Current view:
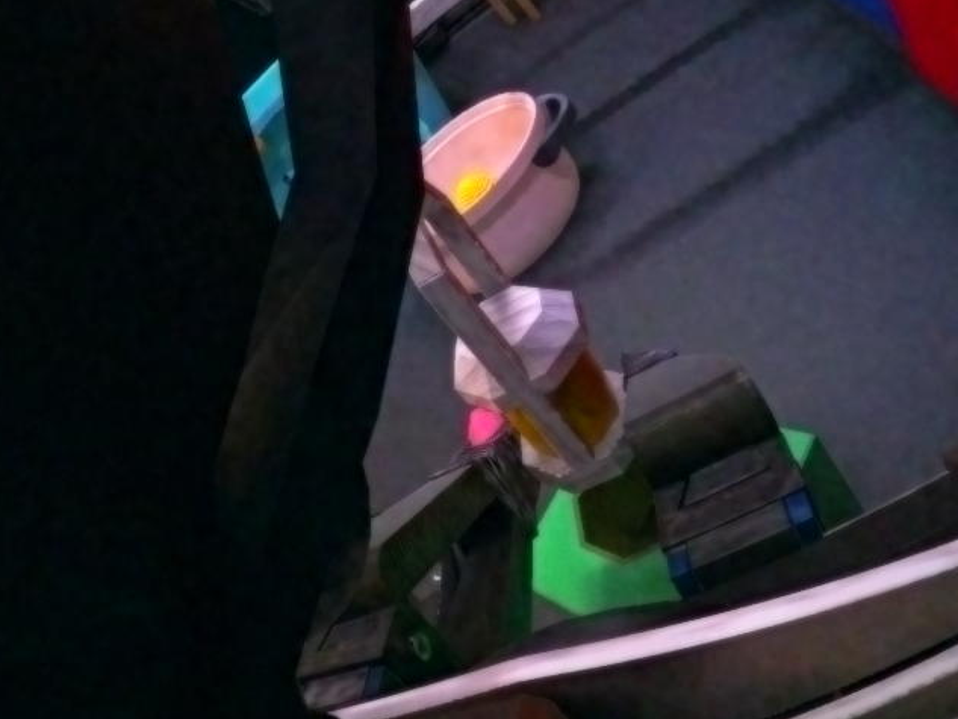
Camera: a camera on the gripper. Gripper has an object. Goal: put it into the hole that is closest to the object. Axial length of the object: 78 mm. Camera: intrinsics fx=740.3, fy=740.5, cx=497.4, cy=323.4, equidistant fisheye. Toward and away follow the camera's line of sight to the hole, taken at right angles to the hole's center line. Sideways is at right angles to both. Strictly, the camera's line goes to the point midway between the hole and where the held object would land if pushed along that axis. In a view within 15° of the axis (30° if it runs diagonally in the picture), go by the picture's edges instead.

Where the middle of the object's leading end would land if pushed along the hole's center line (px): (650, 490)
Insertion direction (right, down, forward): [0.62, 0.57, 0.54]
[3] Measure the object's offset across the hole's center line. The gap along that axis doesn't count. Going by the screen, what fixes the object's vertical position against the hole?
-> Bring it lower
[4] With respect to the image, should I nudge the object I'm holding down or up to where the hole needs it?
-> down
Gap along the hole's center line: 29.9 mm
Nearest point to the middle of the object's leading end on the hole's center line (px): (575, 440)
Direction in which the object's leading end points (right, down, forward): [0.53, 0.67, 0.52]
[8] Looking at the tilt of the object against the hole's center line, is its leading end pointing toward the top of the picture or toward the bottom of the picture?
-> Down
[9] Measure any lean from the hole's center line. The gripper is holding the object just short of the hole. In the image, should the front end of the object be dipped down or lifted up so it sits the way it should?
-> up
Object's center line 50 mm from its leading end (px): (477, 294)
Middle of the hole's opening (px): (635, 492)
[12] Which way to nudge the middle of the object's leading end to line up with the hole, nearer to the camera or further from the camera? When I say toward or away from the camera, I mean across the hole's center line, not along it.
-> Further
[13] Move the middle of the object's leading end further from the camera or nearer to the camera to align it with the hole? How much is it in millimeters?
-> Further, 3.6 mm
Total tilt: 7°
